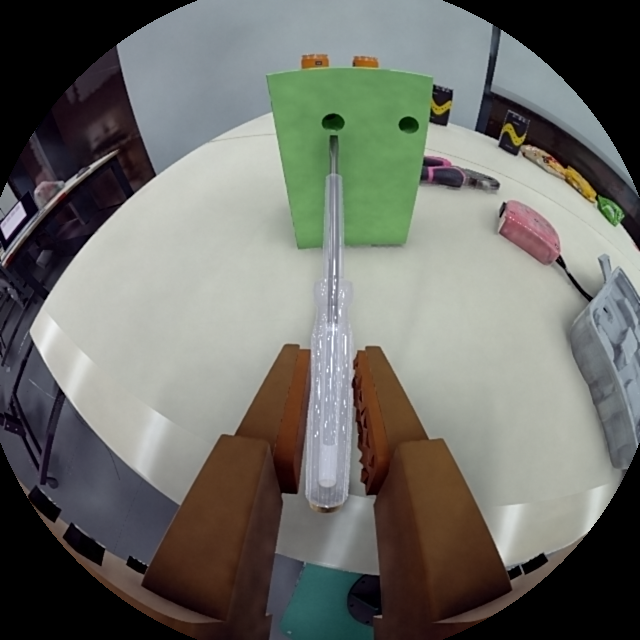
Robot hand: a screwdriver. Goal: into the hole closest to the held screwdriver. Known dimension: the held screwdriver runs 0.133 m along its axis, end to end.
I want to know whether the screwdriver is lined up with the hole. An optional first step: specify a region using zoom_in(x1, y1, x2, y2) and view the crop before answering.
zoom_in(290, 80, 390, 180)
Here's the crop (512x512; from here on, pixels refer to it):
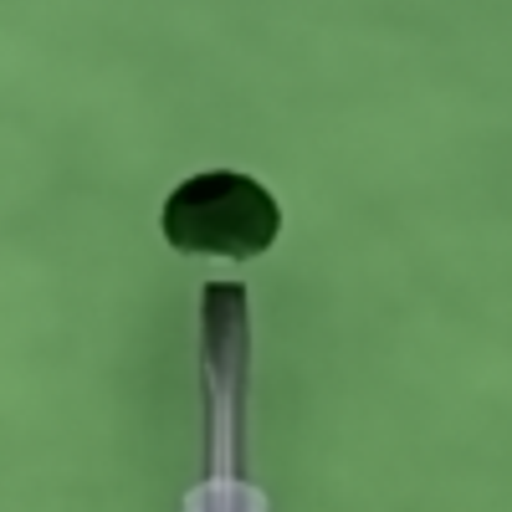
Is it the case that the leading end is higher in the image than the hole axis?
no
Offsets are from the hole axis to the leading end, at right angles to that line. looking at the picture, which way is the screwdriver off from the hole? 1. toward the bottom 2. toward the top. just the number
1
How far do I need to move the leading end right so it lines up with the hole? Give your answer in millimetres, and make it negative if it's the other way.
-0.2
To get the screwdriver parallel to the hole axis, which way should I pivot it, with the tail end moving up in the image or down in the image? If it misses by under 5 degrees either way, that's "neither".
up
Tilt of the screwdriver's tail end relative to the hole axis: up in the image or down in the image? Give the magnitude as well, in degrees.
down, 27 degrees
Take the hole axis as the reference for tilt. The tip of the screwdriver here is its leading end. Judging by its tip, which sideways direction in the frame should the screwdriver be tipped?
Left
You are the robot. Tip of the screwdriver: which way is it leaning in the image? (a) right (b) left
a
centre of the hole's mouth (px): (221, 220)
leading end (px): (224, 283)
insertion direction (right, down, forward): [-0.04, -0.85, 0.52]
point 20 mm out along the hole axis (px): (249, 276)
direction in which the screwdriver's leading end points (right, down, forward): [0.02, -1.00, 0.07]
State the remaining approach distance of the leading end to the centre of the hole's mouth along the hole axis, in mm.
Hard to tell when looking along the axis: roughly 0 to 8 mm. A look from the side would help.
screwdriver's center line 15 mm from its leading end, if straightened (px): (244, 334)
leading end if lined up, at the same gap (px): (223, 223)
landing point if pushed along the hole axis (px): (222, 278)
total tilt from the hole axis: 28 degrees
